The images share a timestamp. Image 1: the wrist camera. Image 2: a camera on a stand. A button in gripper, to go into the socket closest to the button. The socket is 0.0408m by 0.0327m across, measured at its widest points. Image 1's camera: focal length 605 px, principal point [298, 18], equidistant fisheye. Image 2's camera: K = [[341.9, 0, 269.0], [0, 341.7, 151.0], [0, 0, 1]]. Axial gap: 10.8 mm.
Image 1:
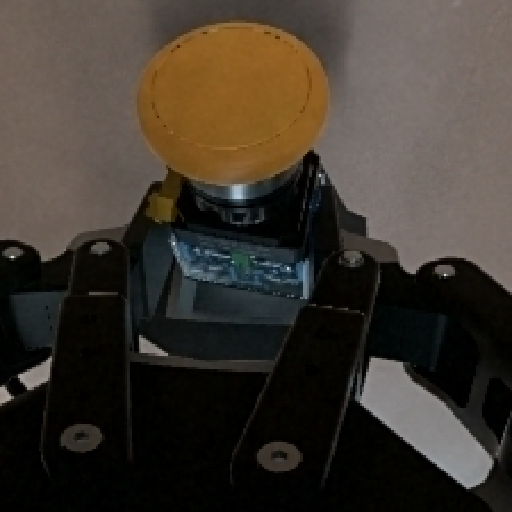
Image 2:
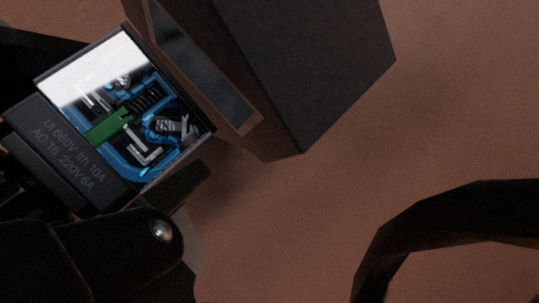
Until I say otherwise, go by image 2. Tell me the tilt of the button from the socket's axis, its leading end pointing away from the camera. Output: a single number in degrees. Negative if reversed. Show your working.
Leading end at [166, 89]
50 mm back along its center line: [10, 207]
If it were straight, that would be at [22, 207]
The difference has a component of 10.1 px towards the camera
At about 1.44 px/mm, that's 10.1 / 1.44 = 7.0 mm
Its rear end leans asin(7.0 / 50) = 8° that way, so its leading end points away from the camera
So: 8
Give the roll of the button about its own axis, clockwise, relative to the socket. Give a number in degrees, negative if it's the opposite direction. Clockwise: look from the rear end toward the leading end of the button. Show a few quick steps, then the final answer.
Across its leading end, its midline runs from [123, 40] to [205, 135]
Matched to the socket, that would run from [123, 44] to [207, 133]
So it's rolled about 9° clockwise
So: 9
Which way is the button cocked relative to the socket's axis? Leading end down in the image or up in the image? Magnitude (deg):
down, 2°
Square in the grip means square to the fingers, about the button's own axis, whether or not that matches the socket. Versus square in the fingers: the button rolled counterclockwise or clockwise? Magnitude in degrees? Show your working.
Across its leading end, its midline runs from [123, 40] to [205, 135]
Square in the fingers, that would run from [123, 44] to [207, 133]
So it's rolled about 10° clockwise
So: clockwise, 10°
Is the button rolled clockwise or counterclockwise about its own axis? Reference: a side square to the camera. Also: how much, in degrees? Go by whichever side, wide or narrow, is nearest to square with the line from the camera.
counterclockwise, 5°
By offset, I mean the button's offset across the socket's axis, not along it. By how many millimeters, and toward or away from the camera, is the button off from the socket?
1.8 mm away from the camera.
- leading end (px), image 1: [256, 248]
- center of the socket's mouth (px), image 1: [249, 270]
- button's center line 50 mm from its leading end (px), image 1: [241, 159]
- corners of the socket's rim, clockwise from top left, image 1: [191, 225], [315, 229], [314, 318], [176, 311]
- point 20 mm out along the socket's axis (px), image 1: [243, 234]
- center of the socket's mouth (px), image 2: [199, 73]
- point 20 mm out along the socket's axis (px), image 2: [148, 115]
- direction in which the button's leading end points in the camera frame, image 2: [0.66, -0.65, 0.38]
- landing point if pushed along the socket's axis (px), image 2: [192, 67]
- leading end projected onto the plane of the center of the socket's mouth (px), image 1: [258, 267]
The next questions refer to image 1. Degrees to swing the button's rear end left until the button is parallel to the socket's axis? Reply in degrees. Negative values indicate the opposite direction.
-1
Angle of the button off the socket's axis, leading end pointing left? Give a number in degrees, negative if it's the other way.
-1
